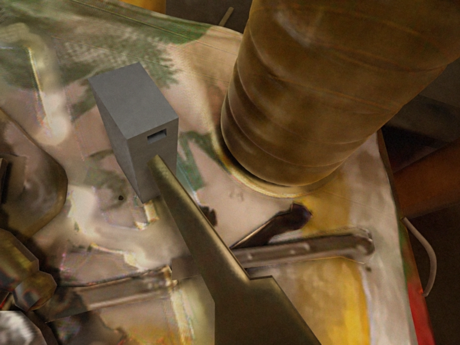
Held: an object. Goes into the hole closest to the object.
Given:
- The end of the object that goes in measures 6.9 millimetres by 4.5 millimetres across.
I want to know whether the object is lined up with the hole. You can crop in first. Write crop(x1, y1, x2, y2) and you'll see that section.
crop(80, 100, 220, 240)
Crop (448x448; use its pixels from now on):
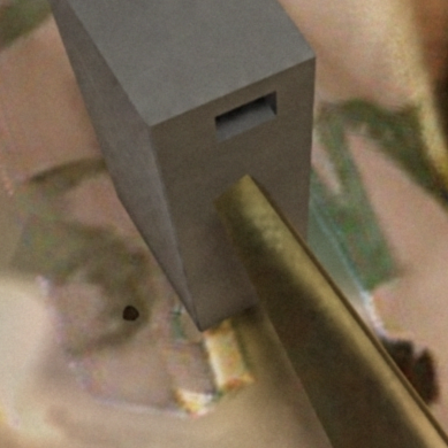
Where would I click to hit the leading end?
[237, 191]
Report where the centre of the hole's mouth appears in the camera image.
[246, 117]
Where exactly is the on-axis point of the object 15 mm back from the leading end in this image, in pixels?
[307, 306]
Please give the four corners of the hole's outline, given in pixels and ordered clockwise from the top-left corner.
[214, 117], [276, 90], [276, 116], [217, 143]
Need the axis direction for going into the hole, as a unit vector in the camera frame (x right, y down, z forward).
[-0.57, -0.78, 0.26]
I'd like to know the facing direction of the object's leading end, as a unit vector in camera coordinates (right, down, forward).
[-0.55, -0.79, 0.26]
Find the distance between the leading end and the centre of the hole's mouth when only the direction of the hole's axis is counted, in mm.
11
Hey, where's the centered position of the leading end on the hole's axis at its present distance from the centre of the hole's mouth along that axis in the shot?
[296, 189]
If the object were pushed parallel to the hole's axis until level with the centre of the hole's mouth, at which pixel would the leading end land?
[185, 112]
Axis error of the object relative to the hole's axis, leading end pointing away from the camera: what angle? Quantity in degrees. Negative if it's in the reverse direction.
-1
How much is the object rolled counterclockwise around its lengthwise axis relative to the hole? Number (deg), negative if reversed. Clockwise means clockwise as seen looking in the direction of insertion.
24
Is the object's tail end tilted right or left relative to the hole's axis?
left
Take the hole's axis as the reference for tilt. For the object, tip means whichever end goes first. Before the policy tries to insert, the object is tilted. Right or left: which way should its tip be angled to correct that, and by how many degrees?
Left, 2 degrees
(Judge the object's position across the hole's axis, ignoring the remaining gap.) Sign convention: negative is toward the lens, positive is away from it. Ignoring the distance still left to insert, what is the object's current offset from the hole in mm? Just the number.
-8
